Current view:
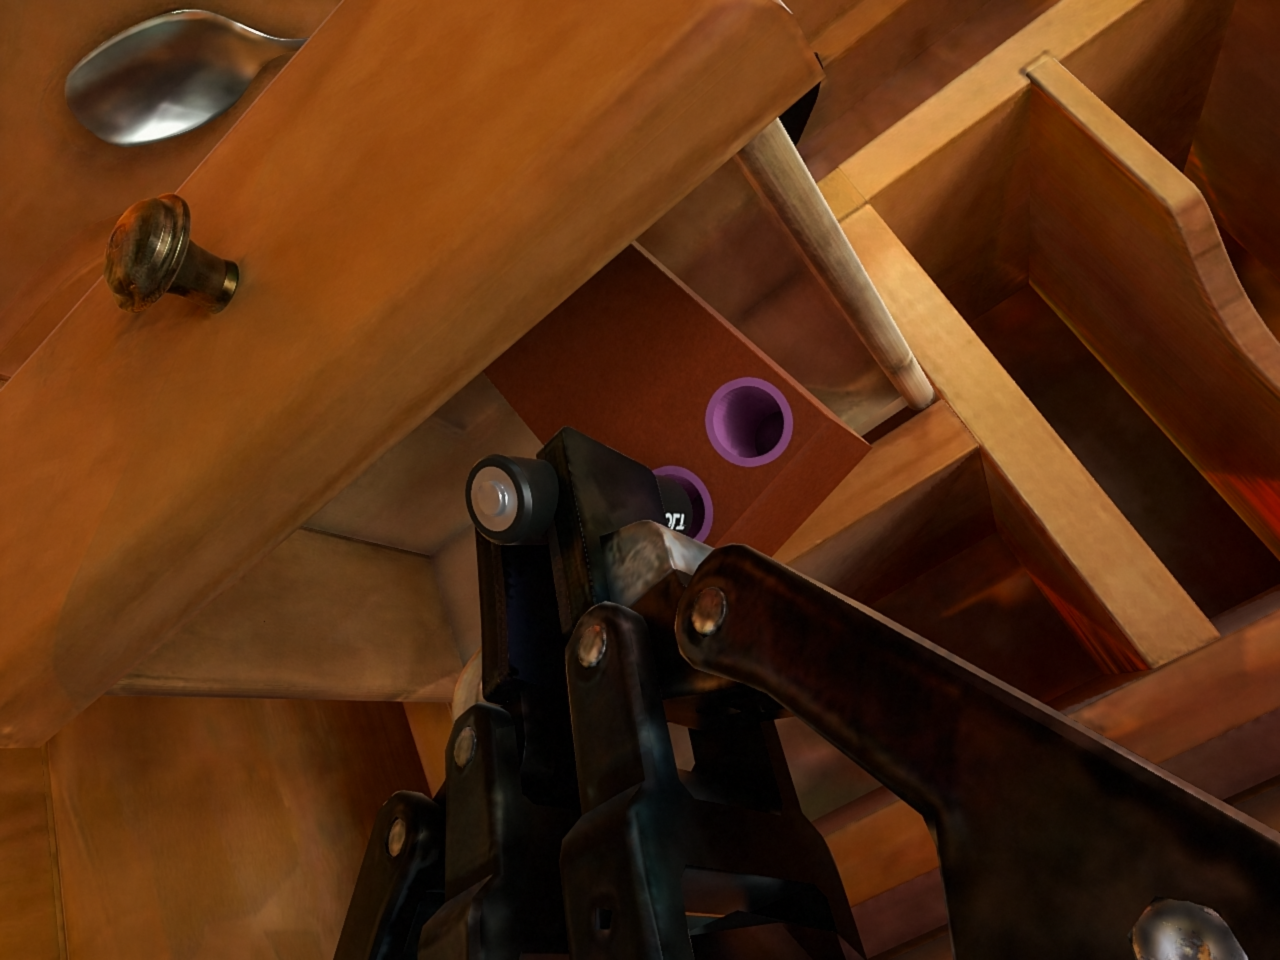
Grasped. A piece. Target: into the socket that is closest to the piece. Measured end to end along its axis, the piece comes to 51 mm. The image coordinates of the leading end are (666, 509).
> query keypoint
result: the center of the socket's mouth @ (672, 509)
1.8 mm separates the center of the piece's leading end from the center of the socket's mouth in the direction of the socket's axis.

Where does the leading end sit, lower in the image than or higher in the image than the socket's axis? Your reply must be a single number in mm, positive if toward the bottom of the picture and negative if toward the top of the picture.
0.2

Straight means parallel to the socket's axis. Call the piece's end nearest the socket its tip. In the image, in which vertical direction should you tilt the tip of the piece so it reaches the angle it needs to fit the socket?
Down

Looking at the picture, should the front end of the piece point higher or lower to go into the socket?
lower

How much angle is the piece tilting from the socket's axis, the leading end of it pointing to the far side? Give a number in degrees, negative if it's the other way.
-1

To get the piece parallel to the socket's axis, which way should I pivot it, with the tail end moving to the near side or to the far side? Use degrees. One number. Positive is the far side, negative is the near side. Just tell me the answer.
-1

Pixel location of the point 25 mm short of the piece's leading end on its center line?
(588, 505)

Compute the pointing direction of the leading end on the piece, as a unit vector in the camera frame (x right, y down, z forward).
[0.57, 0.05, 0.82]

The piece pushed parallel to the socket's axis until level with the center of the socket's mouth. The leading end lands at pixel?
(670, 510)

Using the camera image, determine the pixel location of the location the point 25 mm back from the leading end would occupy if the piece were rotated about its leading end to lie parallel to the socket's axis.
(594, 490)

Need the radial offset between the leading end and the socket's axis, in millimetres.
0.3
